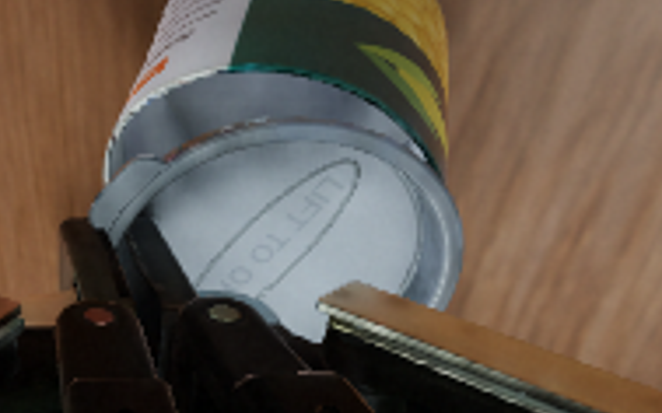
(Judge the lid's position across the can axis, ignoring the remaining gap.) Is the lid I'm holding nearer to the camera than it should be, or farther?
It's farther than it should be.
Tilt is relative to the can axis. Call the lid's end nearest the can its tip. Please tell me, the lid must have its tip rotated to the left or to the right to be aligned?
To the right.
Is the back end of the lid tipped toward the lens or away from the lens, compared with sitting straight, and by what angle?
Toward the lens, 13°
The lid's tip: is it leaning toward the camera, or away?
away
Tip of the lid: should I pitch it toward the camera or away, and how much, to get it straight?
Toward, 13°
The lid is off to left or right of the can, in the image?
Right
